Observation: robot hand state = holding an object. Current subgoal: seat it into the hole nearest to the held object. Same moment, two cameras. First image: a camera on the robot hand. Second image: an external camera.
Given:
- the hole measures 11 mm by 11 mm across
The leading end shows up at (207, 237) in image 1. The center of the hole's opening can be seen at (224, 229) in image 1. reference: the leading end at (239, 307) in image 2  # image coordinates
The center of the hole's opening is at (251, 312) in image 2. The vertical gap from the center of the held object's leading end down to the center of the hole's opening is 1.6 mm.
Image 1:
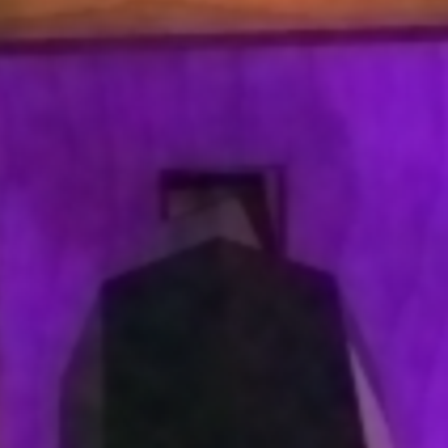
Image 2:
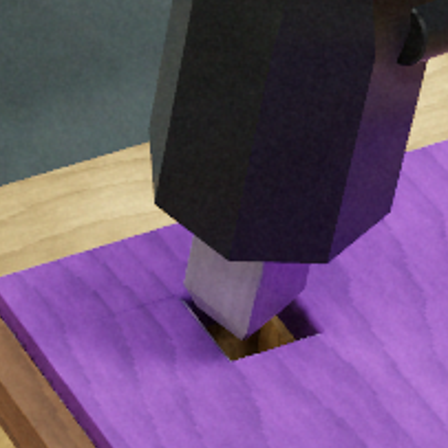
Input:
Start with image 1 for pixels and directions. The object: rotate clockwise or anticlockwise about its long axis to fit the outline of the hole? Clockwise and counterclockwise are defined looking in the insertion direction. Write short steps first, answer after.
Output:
Across its leading end, its midline runs from (169, 252) to (246, 222)
Matched to the hole, that would run from (166, 238) to (249, 235)
So it's rolled about 22° anticlockwise
So: Clockwise
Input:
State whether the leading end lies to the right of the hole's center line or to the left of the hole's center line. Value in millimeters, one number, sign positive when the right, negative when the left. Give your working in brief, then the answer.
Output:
Leading end at (207, 237), hole at (224, 229)
Gap along the axis ≈ 1.6 mm
Pushed straight in, it lands at (207, 232)
Its miss has a component of 17.5 px to the left
Scale that way ≈ 10.17 px/mm
Offset = 17.5 / 10.17 = 1.7 mm
So: -1.7
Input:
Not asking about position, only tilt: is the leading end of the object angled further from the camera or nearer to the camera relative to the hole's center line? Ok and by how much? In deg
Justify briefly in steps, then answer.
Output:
If it were straight, the object would be seen about 19° from end-on
It's seen about 30° from end-on
Its rear end leans 30 - 19 = 11° further from the camera, so its leading end points nearer to the camera
So: 11° nearer
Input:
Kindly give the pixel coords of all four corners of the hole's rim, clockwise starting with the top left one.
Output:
(162, 174), (283, 170), (284, 283), (166, 288)
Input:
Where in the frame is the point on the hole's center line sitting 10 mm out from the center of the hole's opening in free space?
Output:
(229, 263)
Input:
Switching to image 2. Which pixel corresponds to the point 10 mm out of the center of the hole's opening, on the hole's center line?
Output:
(255, 246)
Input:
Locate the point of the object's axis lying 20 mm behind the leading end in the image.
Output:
(263, 195)
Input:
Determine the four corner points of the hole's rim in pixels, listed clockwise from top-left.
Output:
(182, 296), (272, 268), (321, 329), (229, 358)
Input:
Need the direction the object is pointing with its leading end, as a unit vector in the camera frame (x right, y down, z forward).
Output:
[-0.11, 0.63, 0.77]
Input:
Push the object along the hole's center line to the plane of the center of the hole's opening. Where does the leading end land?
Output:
(239, 318)
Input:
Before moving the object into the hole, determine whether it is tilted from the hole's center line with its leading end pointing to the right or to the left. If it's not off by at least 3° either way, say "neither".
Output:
Left
